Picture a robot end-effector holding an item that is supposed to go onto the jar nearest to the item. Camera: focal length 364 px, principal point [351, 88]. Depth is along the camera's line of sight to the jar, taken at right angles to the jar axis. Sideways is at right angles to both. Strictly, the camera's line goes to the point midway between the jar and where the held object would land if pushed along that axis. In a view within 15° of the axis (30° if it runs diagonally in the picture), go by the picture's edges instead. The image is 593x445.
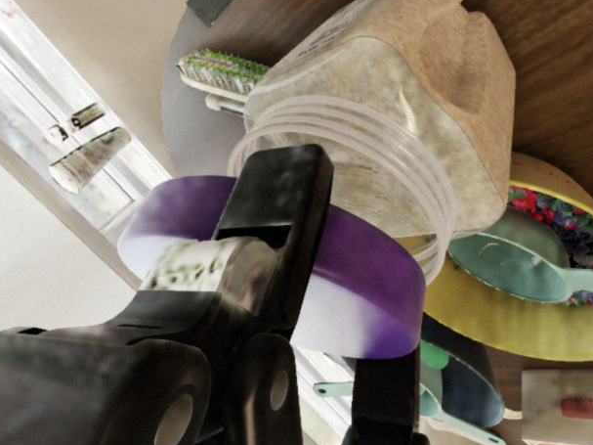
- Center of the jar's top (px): [324, 223]
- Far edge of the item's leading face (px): [262, 290]
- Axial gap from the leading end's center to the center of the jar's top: 18 mm
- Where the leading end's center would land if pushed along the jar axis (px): [306, 215]
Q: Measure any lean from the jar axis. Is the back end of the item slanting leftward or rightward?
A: It slants rightward.
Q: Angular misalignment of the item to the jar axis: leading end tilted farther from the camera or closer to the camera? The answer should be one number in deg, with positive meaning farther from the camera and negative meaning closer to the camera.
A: -6.6
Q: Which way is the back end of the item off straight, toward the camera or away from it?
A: Away from the camera, by 6.6°.
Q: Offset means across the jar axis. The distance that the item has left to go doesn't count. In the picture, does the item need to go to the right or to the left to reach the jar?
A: It needs to go to the right.
